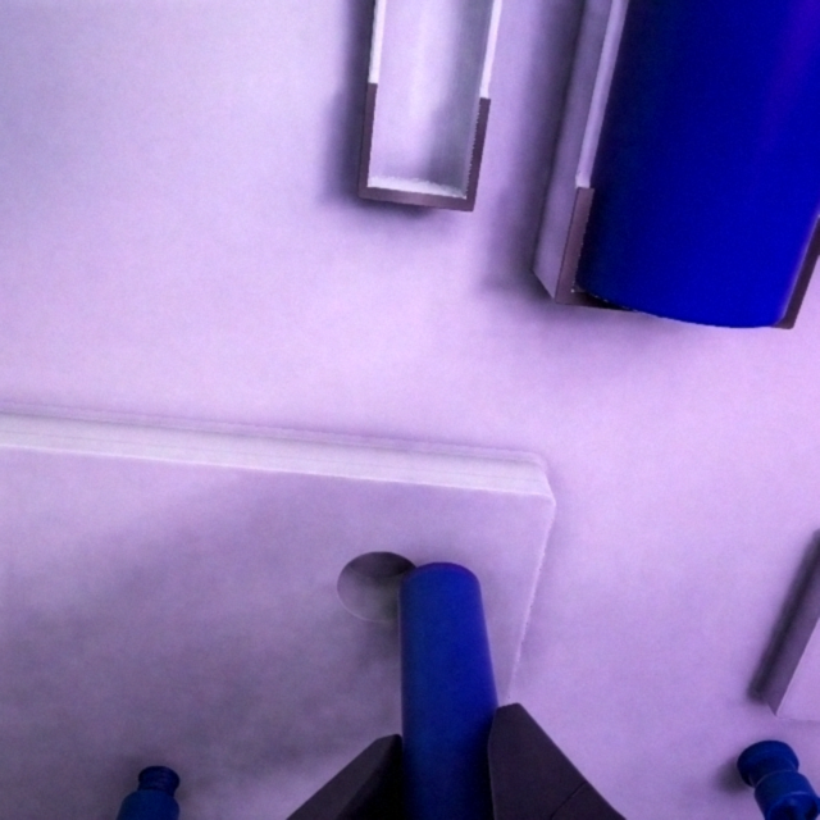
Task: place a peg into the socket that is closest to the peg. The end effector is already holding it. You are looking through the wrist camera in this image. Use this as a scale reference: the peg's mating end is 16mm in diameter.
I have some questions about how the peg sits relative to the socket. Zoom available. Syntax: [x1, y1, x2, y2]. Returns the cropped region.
[260, 420, 660, 820]
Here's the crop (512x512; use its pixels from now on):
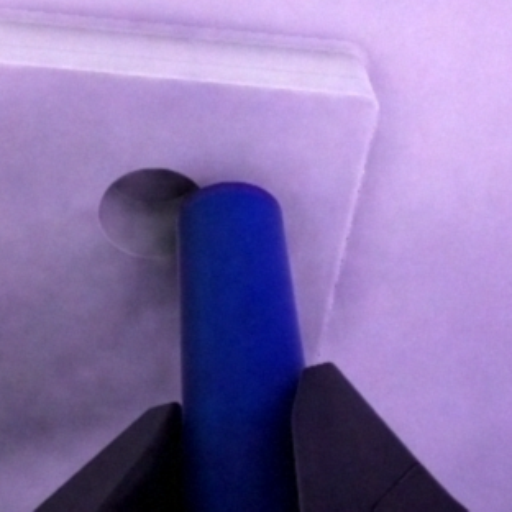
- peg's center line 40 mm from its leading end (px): [252, 478]
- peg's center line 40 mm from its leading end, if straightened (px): [252, 448]
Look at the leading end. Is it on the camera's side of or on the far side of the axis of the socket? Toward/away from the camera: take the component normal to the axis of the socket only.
camera's side
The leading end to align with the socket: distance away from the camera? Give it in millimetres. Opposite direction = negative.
1.1
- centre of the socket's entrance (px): [153, 214]
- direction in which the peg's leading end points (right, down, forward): [-0.03, -0.54, 0.84]
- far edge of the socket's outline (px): [156, 257]
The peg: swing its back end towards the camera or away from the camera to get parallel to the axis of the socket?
towards
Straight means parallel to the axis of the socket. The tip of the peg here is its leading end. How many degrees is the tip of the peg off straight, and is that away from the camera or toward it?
8°, toward the camera
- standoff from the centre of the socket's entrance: 3.1 mm
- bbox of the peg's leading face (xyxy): [176, 179, 282, 254]
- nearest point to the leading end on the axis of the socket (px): [153, 227]
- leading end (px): [229, 217]
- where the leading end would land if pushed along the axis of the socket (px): [227, 204]
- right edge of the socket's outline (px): [208, 211]
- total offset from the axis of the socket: 11.5 mm
